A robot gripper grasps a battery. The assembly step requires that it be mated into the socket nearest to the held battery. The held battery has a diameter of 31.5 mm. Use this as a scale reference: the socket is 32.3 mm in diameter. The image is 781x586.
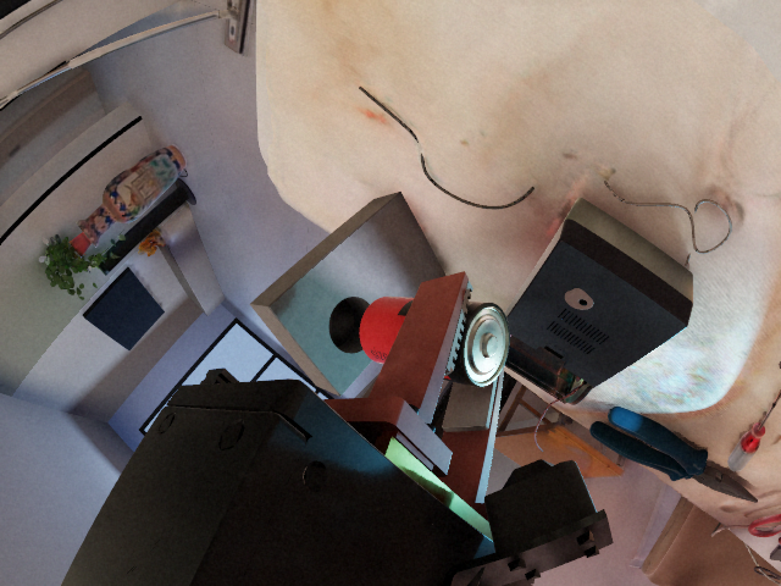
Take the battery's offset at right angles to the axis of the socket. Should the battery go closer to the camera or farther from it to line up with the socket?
Farther
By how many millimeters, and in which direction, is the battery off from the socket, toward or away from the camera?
9 mm toward the camera
